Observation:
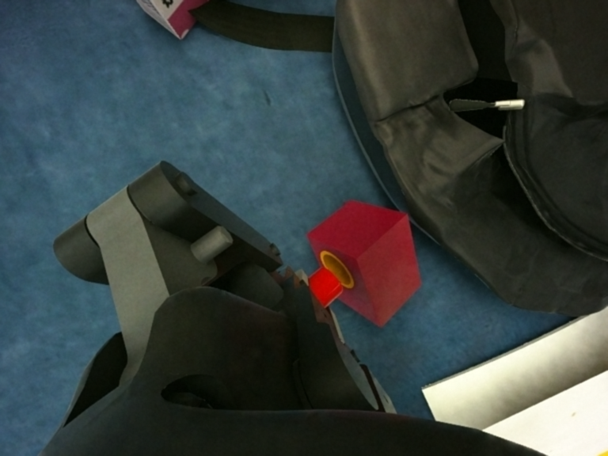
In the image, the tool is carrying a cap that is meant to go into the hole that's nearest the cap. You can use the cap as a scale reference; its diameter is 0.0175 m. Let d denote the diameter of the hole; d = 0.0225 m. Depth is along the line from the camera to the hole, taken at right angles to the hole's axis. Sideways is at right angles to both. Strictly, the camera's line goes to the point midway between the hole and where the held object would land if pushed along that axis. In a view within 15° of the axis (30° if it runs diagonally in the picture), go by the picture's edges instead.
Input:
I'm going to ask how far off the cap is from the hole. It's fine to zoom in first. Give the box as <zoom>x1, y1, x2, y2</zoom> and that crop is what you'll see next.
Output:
<zoom>300, 220, 400, 320</zoom>
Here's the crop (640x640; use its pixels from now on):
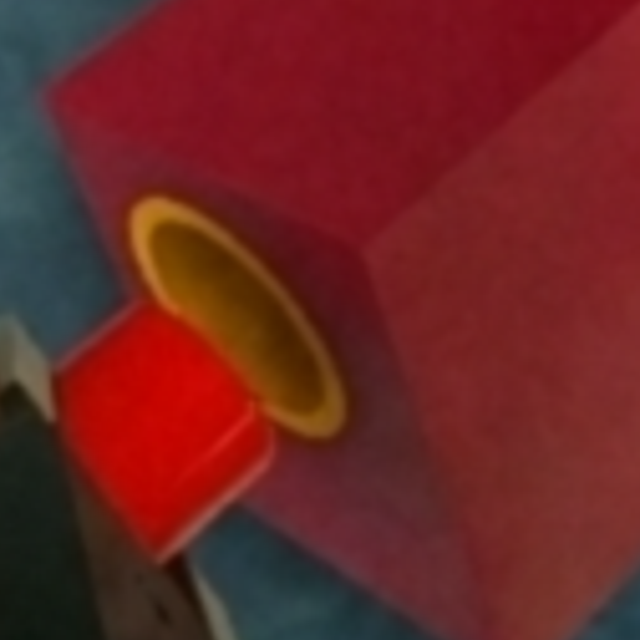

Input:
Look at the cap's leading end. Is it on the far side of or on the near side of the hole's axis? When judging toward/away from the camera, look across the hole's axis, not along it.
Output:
near side

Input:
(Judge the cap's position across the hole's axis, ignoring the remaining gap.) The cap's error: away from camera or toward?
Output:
Toward the camera.
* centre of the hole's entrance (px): x=233, y=318
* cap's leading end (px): x=203, y=379
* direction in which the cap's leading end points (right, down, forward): [0.75, -0.57, 0.34]
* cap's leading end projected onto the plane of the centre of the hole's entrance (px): x=282, y=309
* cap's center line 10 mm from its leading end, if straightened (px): x=117, y=455
